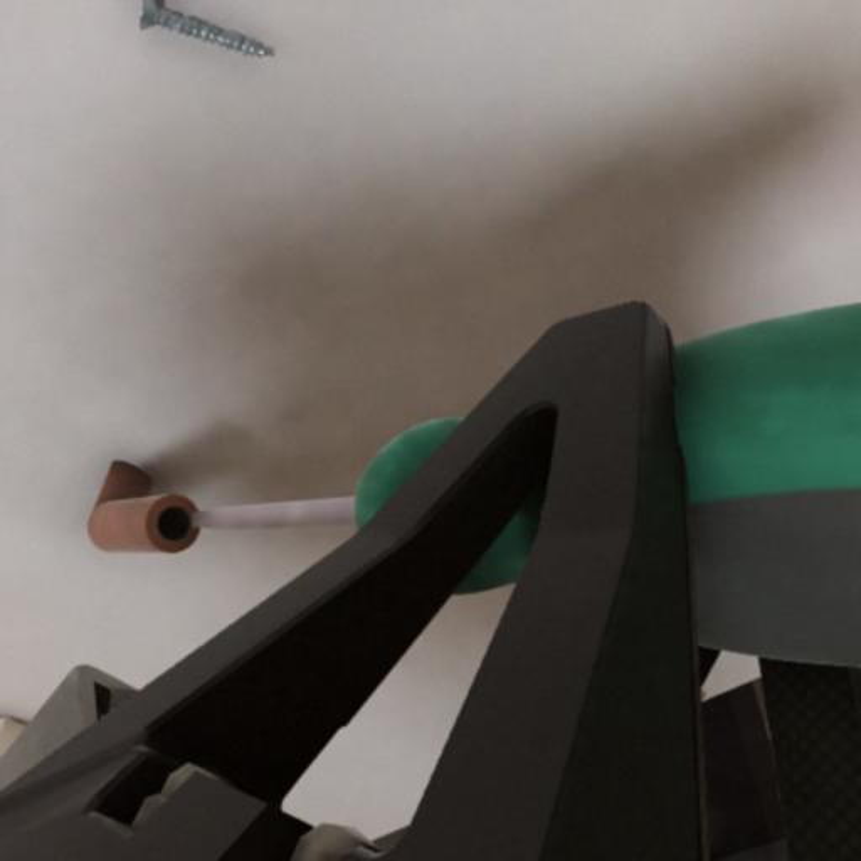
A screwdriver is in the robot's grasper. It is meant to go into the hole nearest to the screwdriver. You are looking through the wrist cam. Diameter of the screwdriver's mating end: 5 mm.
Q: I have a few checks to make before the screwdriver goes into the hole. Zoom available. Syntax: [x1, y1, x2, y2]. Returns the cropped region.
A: [110, 440, 280, 610]
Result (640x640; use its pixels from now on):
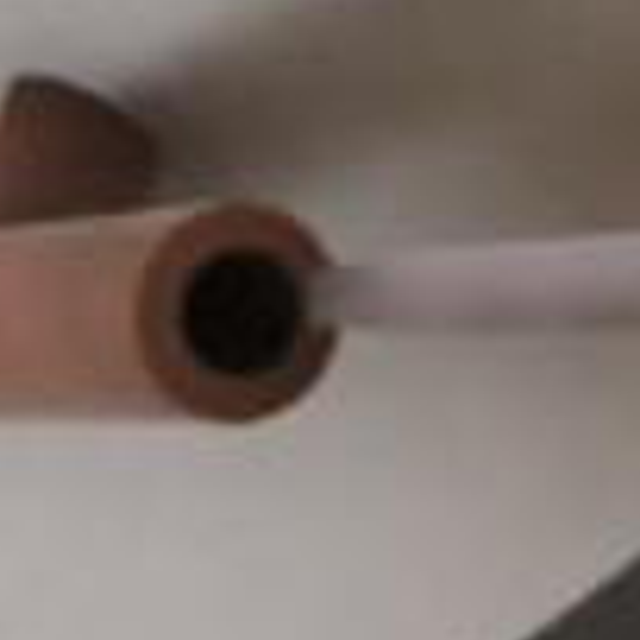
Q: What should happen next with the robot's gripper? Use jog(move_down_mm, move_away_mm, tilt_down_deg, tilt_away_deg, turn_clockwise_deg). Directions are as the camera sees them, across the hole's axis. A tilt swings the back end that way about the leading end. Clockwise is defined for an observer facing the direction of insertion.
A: jog(0.5, 1.9, 0, 0, 0)
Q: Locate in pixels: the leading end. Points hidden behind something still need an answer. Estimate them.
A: [308, 300]
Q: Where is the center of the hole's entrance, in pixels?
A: [241, 312]
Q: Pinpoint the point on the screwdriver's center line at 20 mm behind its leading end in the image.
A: [461, 290]
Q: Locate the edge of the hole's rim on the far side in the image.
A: [300, 309]
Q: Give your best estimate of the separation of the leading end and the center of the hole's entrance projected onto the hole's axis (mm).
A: 14.1
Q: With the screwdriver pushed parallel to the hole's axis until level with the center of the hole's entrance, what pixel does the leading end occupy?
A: [213, 306]
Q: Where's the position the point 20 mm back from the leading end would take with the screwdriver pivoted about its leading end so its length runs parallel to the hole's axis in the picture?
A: [462, 291]
